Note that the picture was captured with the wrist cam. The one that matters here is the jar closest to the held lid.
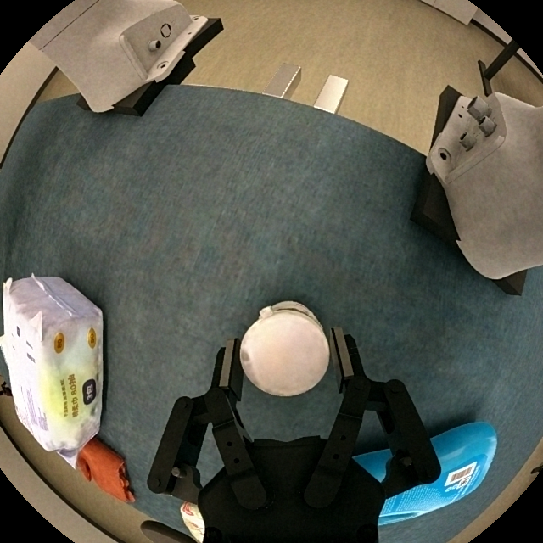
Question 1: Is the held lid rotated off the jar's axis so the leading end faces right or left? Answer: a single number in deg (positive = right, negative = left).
+2

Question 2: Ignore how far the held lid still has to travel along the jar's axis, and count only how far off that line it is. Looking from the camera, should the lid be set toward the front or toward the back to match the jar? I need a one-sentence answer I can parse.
It should be set toward the front.
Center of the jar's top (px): [287, 342]
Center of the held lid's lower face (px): [285, 350]
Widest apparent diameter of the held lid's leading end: 82 px
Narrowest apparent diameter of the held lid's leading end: 77 px
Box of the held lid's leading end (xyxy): [244, 309, 327, 387]
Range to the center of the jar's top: 15.7 cm
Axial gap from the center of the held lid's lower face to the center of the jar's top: 9 mm
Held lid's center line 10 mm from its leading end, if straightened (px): [285, 356]
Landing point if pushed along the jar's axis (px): [285, 346]
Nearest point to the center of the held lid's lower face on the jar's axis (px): [286, 347]
